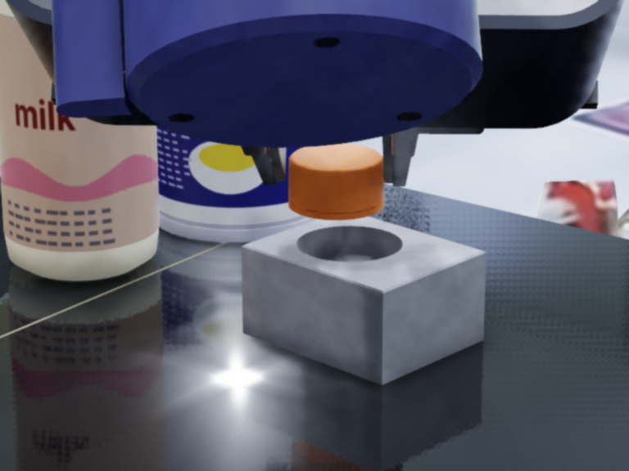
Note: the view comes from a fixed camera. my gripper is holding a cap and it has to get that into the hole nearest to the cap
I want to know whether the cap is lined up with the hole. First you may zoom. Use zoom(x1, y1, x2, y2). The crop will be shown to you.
zoom(230, 70, 490, 330)
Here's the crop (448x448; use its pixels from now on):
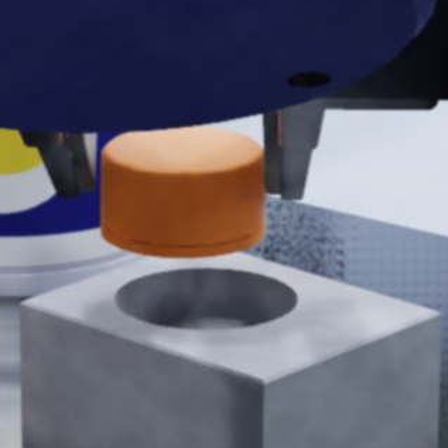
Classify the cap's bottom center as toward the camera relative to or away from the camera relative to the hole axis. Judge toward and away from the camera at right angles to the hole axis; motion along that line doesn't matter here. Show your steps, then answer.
Bottom at (182, 233), hole at (206, 298)
Gap along the axis ≈ 12.8 mm
Pushed straight in, it lands at (182, 294)
Its miss has a component of 3.4 px away from the camera
Scale that way ≈ 1.7 px/mm
Offset = 3.4 / 1.7 = 2.0 mm
Final answer: away
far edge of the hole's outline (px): (205, 268)
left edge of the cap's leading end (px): (100, 233)
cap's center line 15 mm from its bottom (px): (183, 160)
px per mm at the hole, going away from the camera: 1.7
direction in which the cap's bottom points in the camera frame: [0.00, 0.94, 0.33]
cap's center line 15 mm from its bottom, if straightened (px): (183, 160)
